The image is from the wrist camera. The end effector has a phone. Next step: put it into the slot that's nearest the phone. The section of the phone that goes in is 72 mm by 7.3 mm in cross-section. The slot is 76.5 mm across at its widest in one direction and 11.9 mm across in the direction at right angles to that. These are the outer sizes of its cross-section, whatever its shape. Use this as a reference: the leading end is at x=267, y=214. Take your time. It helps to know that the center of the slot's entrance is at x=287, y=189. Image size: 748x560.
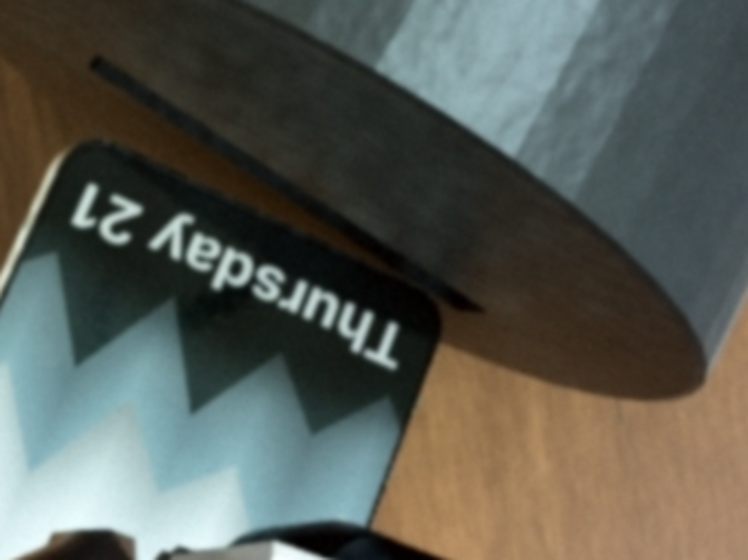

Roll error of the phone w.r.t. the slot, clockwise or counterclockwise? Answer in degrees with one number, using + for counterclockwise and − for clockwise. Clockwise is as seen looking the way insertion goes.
-2

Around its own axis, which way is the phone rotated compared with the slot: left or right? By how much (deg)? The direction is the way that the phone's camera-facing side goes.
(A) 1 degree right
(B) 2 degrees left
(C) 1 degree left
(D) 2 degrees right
D

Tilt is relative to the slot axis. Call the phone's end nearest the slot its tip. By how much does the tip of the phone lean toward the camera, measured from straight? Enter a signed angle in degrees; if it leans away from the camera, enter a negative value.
2°

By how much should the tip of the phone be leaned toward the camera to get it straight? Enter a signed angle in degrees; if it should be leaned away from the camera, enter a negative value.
-2°

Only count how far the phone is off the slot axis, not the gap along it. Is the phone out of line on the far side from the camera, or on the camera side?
On the far side from the camera, 3.0 mm.

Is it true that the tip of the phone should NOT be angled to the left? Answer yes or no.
yes

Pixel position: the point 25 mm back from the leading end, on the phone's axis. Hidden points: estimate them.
x=209, y=355

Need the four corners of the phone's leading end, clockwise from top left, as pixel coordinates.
x=87, y=133, x=94, y=128, x=444, y=294, x=424, y=292

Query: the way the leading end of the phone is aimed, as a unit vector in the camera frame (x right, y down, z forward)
[0.39, -0.90, 0.19]

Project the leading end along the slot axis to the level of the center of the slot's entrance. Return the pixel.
x=282, y=190

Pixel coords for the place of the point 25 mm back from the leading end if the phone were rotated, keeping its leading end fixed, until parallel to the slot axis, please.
x=190, y=345

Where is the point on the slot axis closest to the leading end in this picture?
x=273, y=213
